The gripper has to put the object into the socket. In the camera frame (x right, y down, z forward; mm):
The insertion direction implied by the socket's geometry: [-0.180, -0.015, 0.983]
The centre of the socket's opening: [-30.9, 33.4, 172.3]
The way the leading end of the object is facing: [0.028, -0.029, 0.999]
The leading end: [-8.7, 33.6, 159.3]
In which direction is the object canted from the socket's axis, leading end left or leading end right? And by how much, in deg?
Right, 12°

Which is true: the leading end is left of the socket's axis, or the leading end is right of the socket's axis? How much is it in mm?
Right, 19.5 mm

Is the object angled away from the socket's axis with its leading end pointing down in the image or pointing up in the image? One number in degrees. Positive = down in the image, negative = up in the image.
-1
